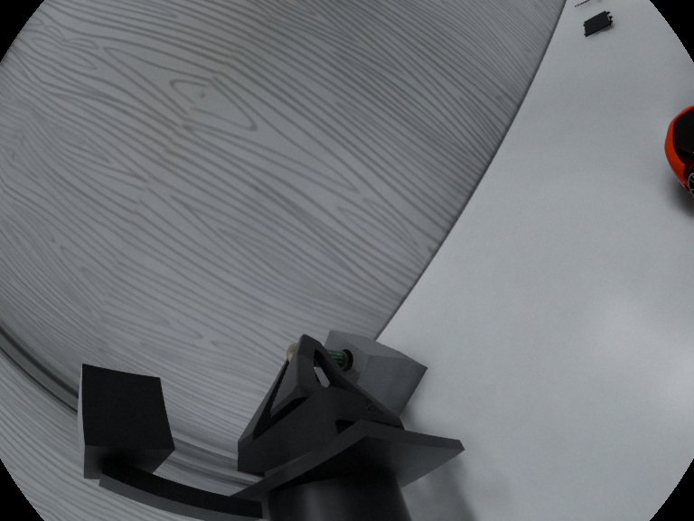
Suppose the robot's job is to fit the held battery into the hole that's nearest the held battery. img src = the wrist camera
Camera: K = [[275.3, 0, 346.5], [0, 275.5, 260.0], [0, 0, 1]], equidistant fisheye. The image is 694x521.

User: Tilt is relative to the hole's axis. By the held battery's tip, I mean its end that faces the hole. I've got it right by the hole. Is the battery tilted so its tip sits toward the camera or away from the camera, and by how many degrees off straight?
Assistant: Tip away from the camera, 9.4°
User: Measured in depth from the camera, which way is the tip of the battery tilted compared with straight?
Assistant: Away from the camera
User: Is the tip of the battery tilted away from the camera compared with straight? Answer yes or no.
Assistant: yes
